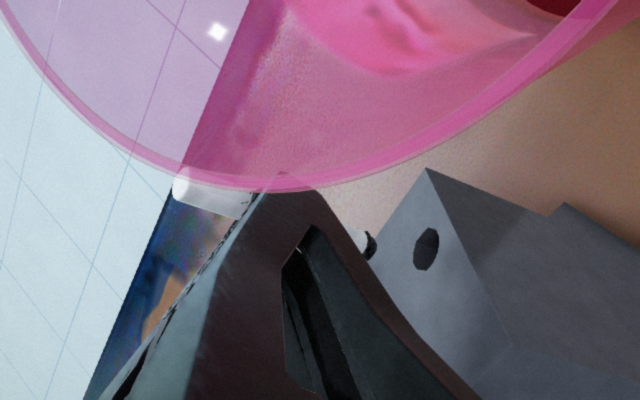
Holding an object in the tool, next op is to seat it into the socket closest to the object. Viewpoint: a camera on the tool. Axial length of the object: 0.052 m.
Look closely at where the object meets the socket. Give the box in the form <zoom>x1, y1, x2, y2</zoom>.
<zoom>330, 190, 480, 340</zoom>
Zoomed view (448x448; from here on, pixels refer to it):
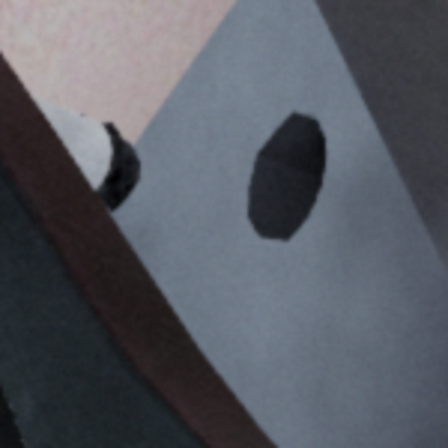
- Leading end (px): (128, 176)
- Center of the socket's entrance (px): (288, 176)
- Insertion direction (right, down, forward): [0.87, 0.31, 0.37]
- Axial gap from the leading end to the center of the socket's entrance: 1.60 cm
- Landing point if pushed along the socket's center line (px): (292, 231)

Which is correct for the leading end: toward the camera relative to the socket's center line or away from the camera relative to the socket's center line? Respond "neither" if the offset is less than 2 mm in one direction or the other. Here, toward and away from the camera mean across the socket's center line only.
Toward

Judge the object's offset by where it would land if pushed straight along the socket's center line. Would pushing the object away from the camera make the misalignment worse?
No

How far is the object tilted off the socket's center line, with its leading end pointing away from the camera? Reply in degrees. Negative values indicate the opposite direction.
16
